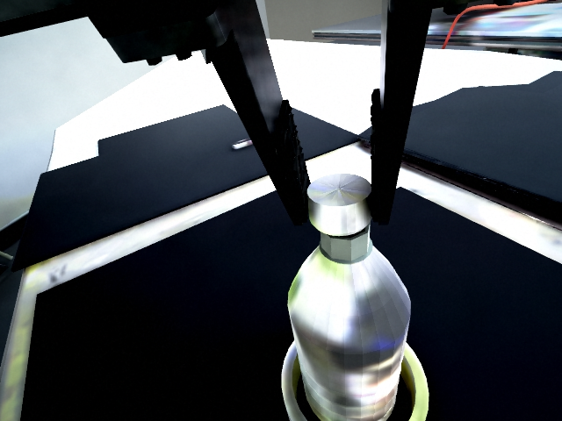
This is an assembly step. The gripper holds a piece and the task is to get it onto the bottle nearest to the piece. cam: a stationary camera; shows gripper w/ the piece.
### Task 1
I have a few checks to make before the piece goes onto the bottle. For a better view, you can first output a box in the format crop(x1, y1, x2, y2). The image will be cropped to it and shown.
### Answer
crop(290, 140, 390, 240)
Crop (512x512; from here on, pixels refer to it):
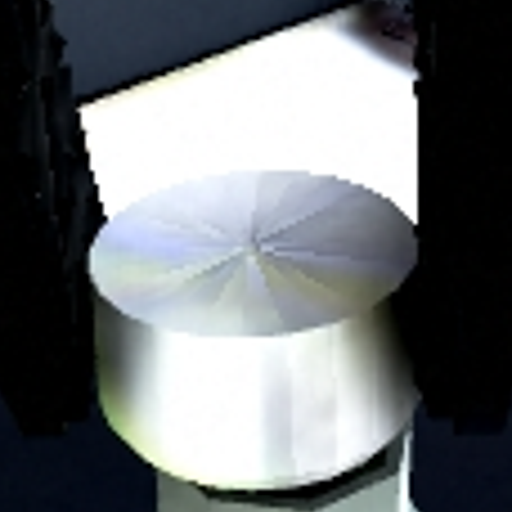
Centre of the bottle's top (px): (281, 428)
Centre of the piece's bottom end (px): (258, 399)
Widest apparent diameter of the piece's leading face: 310 px
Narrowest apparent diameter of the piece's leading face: 182 px
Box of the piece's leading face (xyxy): [107, 315, 417, 497]
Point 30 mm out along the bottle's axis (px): (274, 137)
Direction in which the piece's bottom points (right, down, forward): [0.15, 0.82, 0.56]
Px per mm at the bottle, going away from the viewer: 6.8
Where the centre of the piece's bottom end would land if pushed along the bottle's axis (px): (259, 417)
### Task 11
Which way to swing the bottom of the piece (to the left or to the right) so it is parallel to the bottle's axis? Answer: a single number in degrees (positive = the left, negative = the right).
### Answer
1
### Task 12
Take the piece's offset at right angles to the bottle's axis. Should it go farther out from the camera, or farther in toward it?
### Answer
Farther in toward the camera, 1.6 mm.
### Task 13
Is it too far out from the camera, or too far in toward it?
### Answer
Too far out from the camera, 1.6 mm.
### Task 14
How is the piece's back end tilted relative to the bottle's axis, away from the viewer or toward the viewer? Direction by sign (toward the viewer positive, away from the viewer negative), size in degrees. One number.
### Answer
-1
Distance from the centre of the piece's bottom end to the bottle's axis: 2.6 mm
